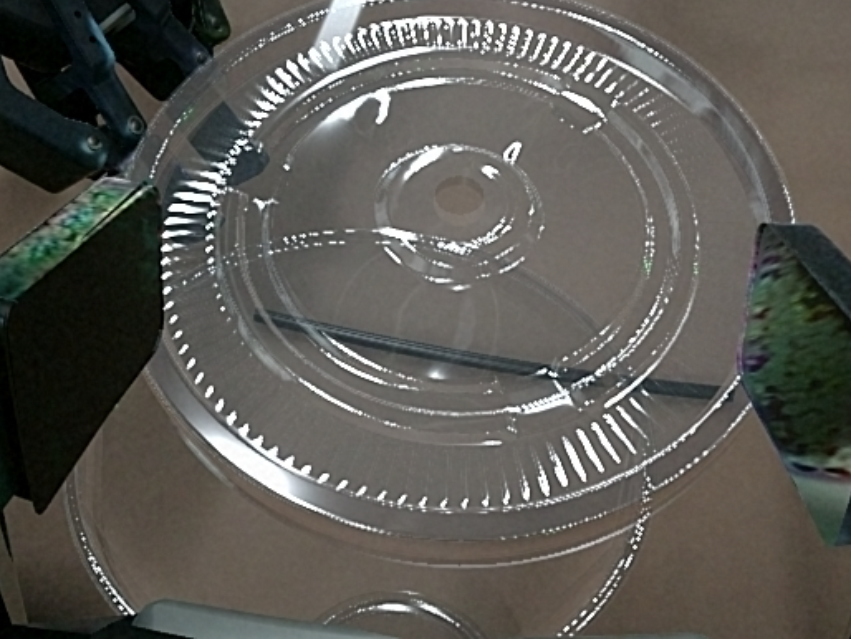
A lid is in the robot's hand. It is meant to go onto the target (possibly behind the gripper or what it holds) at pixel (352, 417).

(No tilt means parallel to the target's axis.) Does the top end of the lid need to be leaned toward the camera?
No

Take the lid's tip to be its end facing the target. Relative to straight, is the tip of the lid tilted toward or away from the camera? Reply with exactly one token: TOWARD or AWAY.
AWAY

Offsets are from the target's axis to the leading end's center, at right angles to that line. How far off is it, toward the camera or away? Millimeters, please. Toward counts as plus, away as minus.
-14.0 mm

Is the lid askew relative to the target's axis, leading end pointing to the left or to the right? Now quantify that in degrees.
0°

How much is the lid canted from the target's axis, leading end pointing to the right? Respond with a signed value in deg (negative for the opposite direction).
0
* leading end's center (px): [457, 240]
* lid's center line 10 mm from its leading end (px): [459, 200]
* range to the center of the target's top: 14.4 cm
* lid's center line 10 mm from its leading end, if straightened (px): [458, 190]
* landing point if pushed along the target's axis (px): [455, 348]
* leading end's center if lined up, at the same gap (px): [339, 311]
